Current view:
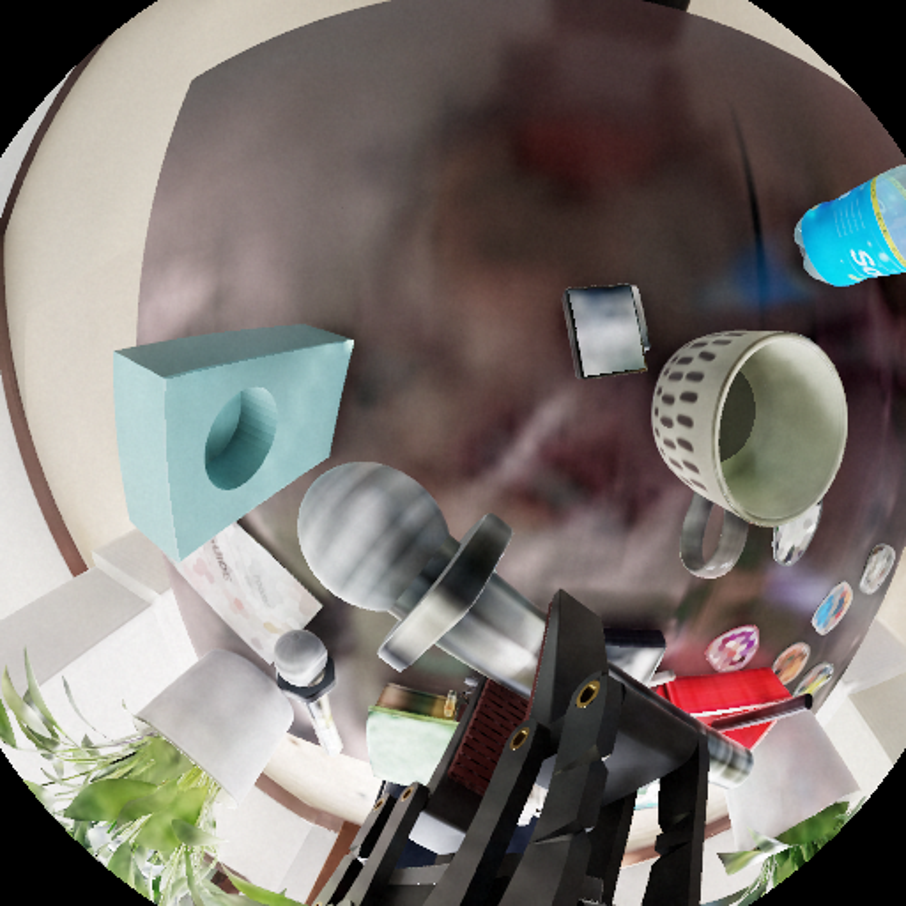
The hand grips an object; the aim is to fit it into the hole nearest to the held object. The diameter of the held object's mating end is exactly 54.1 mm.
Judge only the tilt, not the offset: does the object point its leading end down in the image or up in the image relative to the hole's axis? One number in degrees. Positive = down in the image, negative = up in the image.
-15

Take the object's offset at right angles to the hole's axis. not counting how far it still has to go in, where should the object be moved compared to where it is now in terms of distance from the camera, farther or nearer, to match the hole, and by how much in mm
farther, 18.0 mm

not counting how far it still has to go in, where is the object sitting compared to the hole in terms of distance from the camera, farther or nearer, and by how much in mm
nearer, 18.0 mm

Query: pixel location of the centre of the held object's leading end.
[316, 486]

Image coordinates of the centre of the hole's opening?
[243, 439]

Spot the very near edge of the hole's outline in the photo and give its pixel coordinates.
[213, 422]

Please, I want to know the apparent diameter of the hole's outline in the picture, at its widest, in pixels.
109 px

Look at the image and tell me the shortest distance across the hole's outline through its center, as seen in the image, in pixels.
62 px

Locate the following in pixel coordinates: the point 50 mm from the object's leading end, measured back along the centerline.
[412, 567]

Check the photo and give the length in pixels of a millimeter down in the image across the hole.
2.0

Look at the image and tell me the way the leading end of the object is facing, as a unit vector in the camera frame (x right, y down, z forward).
[-0.79, -0.61, 0.11]

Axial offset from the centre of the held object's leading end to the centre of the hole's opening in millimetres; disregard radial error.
55.9 mm

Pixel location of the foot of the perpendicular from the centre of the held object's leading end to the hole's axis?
[334, 484]

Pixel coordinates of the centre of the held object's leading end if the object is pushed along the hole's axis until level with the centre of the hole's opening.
[221, 436]
